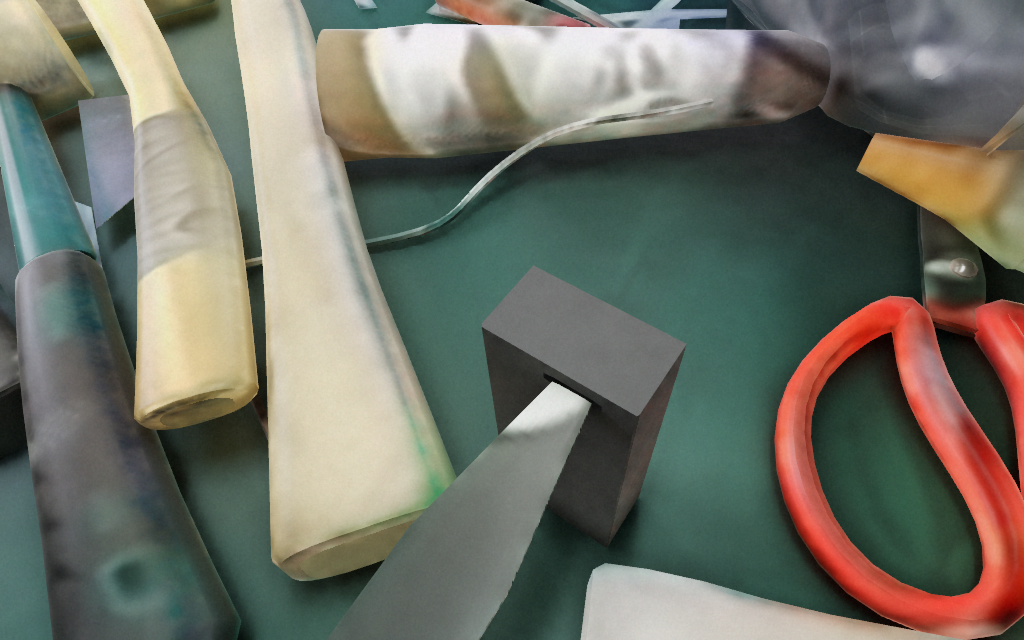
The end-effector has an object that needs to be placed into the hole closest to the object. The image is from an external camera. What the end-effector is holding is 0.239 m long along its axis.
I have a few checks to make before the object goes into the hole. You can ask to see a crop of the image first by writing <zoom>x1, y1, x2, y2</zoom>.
<zoom>420, 340, 660, 580</zoom>
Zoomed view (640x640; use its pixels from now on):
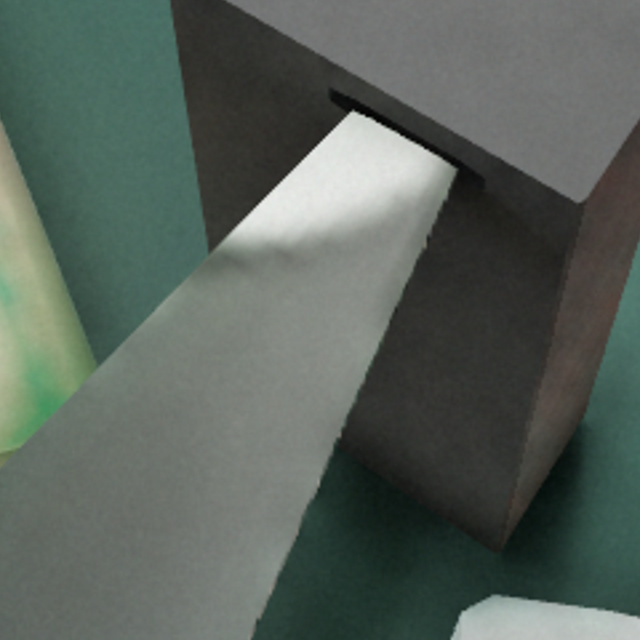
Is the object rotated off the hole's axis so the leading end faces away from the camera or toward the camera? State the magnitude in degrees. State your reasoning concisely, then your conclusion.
If it were straight, the object would be seen about 65° from end-on
It's seen about 67° from end-on
Its tail end leans 67 - 65 = 2° away from the camera, so its leading end points toward the camera
Answer: toward, 2 degrees
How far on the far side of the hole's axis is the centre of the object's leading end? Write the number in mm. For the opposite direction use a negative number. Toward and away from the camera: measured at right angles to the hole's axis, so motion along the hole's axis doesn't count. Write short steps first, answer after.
Leading end at [404, 140], hole at [405, 139]
Gap along the axis ≈ 0.1 mm
Pushed straight in, it lands at [404, 140]
Its miss has a component of 0.2 px away from the camera
Scale that way ≈ 6.33 px/mm
Offset = 0.2 / 6.33 = 0.0 mm
Answer: 0.0
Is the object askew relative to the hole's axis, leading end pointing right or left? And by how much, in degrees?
left, 4 degrees
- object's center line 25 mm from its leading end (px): [201, 466]
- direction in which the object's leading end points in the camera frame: [0.53, -0.74, 0.42]
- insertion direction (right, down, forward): [0.58, -0.68, 0.45]
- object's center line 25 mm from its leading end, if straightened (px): [177, 445]
